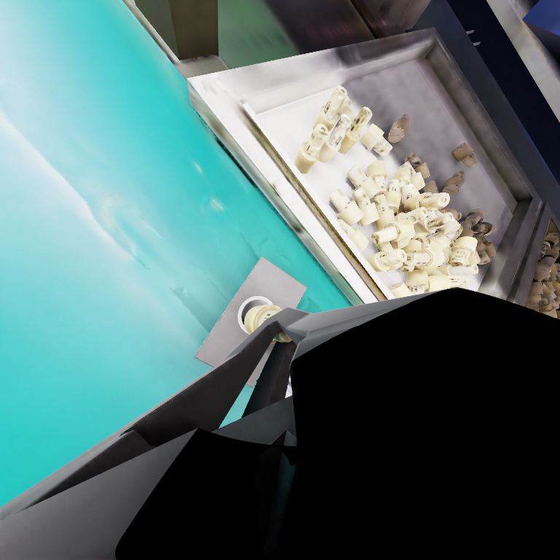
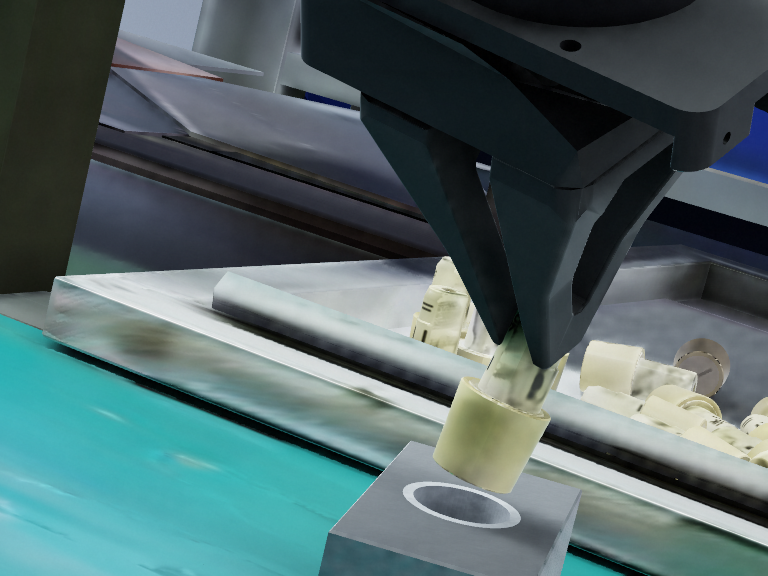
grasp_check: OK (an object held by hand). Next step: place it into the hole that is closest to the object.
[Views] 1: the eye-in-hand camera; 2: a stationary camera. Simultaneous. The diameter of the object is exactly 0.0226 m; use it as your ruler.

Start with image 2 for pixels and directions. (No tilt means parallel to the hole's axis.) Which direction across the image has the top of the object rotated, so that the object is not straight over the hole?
Right
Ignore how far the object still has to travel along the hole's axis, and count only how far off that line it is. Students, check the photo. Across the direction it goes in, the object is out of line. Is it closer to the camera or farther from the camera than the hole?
Closer
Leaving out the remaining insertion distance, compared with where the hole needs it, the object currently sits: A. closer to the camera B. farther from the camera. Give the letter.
A
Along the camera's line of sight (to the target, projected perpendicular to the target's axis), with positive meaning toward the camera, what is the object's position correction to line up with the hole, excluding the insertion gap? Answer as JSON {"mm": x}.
{"mm": -3}
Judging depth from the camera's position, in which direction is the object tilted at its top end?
Away from the camera's position
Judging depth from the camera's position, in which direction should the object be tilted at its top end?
Toward the camera's position
